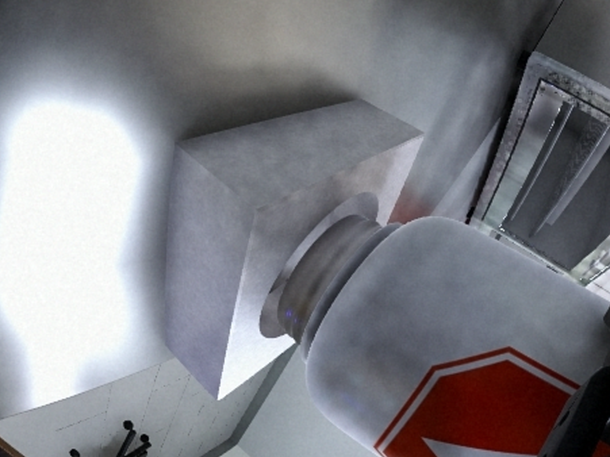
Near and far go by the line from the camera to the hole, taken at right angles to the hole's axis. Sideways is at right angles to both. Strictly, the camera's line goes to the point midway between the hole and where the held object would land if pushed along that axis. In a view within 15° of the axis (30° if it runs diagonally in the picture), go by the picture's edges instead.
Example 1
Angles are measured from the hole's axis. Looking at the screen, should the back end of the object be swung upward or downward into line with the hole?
downward
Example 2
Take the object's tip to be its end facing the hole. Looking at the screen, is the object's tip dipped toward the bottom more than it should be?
Yes
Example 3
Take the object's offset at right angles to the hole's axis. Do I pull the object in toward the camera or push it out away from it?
Push it out away from the camera, 7.2 mm.
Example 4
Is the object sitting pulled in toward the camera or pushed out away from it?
Pulled in toward the camera, 7.2 mm.
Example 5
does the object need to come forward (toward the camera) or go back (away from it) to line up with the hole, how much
back, 7.2 mm
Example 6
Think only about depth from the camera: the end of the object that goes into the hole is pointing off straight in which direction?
Away from the camera
